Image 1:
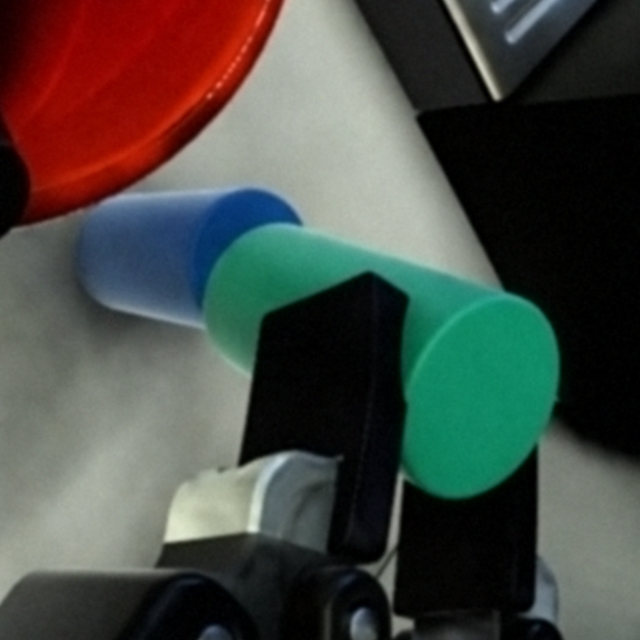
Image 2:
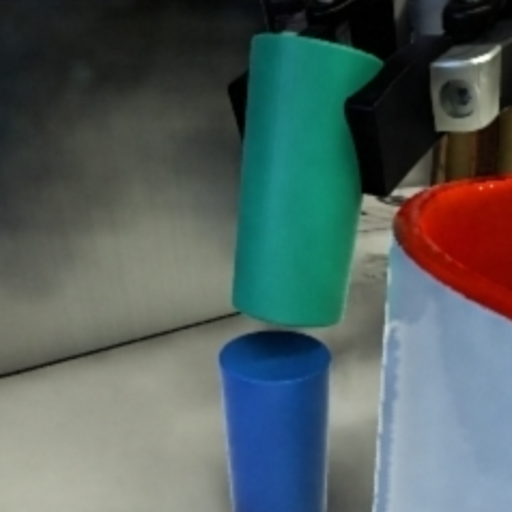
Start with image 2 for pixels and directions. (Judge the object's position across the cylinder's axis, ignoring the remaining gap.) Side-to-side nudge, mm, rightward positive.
-3.4 mm

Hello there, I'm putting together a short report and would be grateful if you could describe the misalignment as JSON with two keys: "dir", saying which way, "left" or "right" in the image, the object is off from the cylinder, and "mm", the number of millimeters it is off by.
{"dir": "right", "mm": 3.4}

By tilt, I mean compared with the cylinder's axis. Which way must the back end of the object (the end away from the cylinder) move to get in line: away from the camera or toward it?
Toward it

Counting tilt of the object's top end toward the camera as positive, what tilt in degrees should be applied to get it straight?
8°

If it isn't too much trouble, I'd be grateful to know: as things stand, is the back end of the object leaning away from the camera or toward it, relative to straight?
Away

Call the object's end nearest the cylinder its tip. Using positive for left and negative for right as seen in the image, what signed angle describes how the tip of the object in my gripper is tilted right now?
7°

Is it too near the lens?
No
